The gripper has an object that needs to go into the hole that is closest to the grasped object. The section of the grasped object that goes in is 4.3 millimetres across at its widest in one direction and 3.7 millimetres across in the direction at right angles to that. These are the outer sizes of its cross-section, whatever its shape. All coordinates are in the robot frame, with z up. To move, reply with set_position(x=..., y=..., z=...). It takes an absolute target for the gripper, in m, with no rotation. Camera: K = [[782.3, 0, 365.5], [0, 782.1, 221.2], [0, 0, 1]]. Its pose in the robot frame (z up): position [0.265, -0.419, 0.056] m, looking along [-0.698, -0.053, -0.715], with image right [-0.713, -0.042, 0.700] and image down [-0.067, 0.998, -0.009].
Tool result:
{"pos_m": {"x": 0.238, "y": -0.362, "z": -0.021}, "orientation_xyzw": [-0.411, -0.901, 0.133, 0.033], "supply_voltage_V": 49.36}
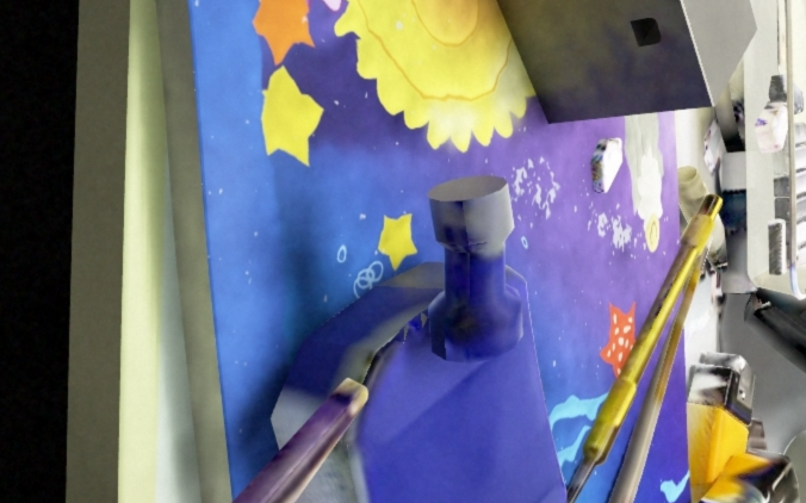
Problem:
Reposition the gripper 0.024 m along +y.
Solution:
set_position(x=0.238, y=-0.338, z=-0.021)
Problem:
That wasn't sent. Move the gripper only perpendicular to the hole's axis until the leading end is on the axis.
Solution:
set_position(x=0.238, y=-0.362, z=-0.015)
